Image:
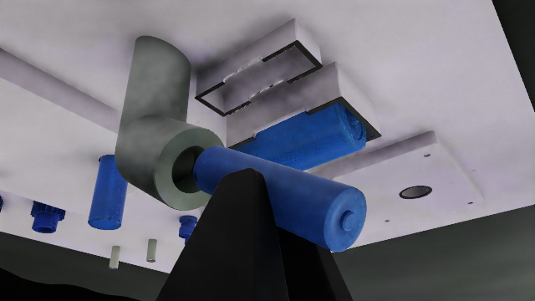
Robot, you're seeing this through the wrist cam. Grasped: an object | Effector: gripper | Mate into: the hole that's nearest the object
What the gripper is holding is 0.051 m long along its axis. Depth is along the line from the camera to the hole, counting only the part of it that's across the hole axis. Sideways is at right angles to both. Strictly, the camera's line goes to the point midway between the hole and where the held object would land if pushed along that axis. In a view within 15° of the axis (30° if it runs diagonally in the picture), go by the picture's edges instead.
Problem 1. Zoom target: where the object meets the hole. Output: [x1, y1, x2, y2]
[110, 41, 370, 301]
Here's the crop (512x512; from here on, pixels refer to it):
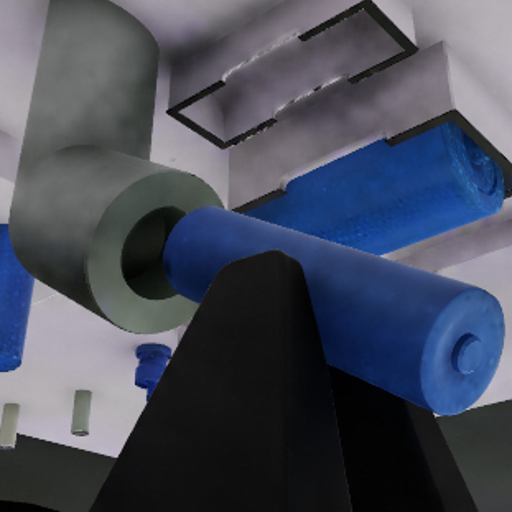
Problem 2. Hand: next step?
Move the object 2.6 mm toward the bottom of the picture and 2.1 mm further from the camera. Then guide it straight in.
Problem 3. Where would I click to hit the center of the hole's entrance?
[164, 253]
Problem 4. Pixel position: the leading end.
[202, 252]
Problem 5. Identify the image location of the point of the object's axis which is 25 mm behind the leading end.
[311, 293]
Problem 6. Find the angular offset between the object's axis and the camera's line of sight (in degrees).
37
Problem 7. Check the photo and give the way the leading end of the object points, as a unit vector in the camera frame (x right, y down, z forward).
[-0.66, -0.18, 0.73]
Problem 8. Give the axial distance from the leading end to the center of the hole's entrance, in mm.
11.6
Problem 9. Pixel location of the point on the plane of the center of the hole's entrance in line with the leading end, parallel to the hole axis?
[160, 235]
